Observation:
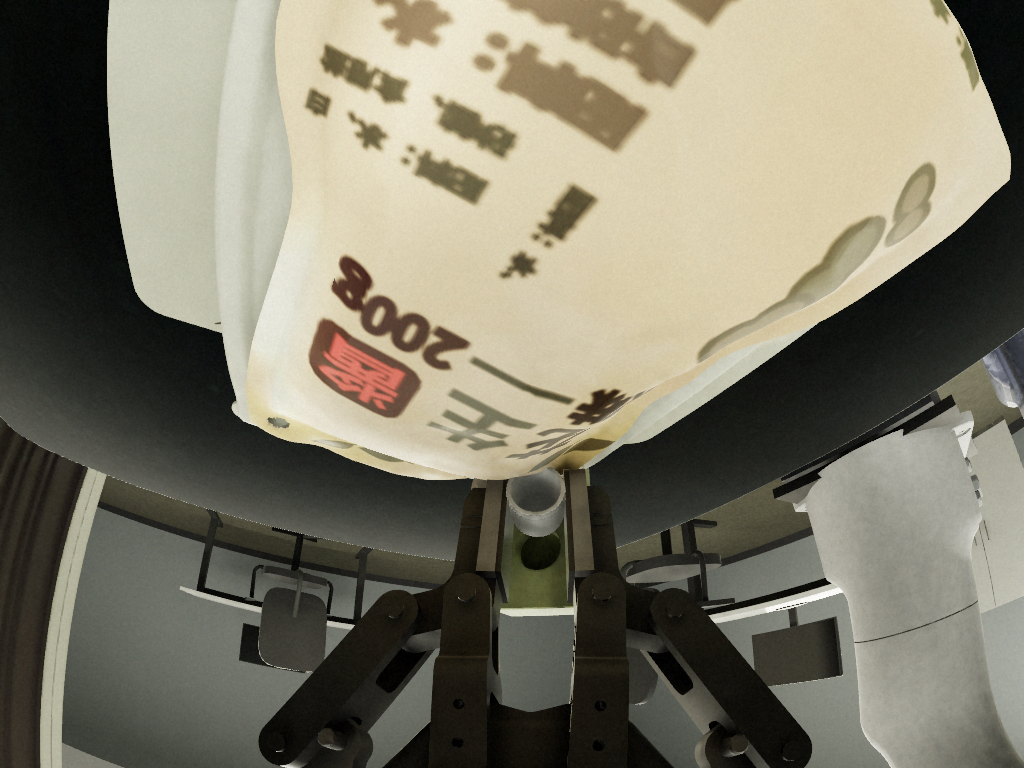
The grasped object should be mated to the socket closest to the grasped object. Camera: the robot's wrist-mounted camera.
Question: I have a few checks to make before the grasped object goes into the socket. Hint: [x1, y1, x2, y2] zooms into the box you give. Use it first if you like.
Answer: [510, 460, 630, 580]
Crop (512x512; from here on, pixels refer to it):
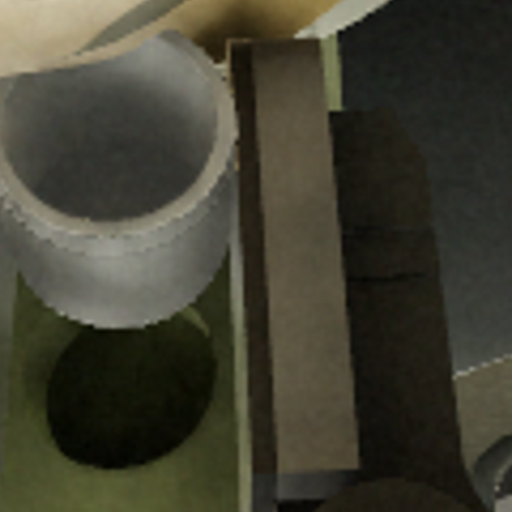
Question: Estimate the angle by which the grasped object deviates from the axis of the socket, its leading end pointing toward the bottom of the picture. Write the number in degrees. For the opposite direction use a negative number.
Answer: 6.0
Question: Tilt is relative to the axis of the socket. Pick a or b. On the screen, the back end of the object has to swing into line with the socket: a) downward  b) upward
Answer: a
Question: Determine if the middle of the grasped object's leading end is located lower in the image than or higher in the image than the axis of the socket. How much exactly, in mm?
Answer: Higher, 4 mm
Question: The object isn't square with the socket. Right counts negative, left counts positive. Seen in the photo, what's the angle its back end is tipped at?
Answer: -8.2°
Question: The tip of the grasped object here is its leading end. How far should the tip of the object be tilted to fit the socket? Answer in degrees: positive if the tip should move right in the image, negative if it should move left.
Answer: +8.2°
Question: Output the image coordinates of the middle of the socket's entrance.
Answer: (117, 372)
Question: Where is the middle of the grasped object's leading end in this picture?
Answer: (120, 231)
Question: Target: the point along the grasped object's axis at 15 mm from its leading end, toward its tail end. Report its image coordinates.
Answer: (111, 147)
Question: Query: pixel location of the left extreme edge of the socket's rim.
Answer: (19, 378)
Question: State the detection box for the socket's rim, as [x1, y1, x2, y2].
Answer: [19, 278, 216, 468]
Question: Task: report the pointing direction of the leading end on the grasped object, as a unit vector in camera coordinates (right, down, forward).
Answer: [0.09, 0.64, 0.76]
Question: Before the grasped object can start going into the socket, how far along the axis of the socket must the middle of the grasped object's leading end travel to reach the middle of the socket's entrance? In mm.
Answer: 30 mm
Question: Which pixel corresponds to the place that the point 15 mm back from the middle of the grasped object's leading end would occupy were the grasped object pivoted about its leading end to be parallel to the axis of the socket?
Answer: (81, 169)
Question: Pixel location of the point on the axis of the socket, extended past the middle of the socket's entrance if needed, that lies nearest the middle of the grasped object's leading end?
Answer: (45, 286)
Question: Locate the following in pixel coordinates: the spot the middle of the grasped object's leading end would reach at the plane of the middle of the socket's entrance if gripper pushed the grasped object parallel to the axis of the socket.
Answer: (180, 326)
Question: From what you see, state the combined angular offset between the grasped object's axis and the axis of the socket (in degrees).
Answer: 10.2°
